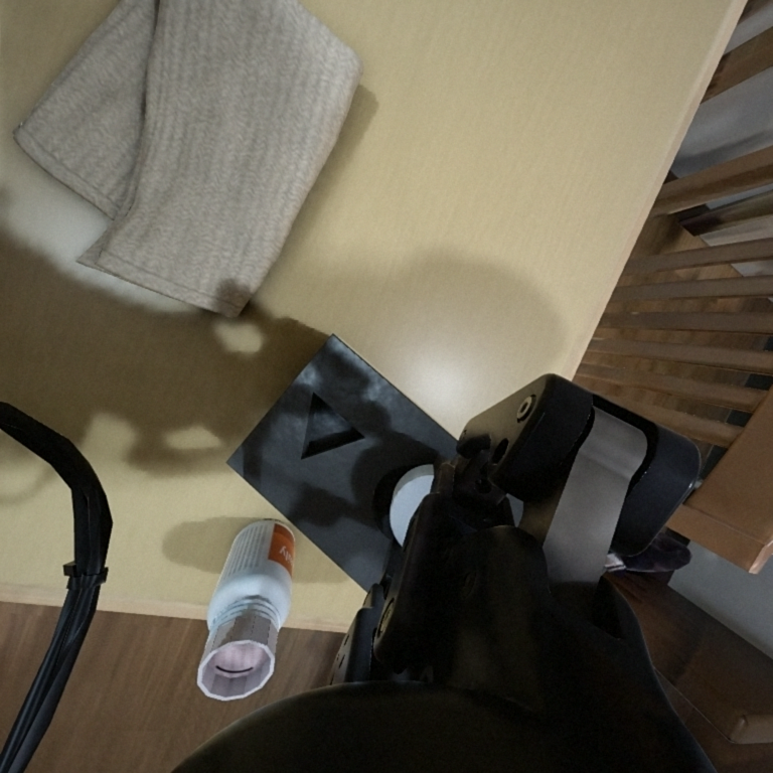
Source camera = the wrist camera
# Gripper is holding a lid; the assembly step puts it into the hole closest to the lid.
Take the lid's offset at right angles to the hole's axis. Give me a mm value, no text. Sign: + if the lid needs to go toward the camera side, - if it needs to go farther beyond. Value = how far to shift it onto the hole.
-3.4
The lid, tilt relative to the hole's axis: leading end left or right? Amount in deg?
right, 2.2 degrees
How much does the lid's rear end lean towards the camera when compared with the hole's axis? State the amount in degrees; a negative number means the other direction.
-0.4
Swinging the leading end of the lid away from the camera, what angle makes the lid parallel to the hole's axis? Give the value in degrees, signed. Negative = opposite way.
0.4
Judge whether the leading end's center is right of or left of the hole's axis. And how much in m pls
right, 0.0111 m
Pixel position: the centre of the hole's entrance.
(412, 506)
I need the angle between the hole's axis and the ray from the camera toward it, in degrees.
23.2 degrees
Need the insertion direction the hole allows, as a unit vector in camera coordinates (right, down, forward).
[0.08, -0.01, 1.00]
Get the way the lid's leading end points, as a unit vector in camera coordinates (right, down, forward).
[0.12, -0.02, 0.99]
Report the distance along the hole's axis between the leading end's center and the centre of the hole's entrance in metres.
0.0067 m
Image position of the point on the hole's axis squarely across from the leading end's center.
(412, 511)
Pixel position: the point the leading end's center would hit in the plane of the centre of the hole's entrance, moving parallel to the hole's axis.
(431, 499)
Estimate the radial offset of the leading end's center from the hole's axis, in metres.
0.0116 m
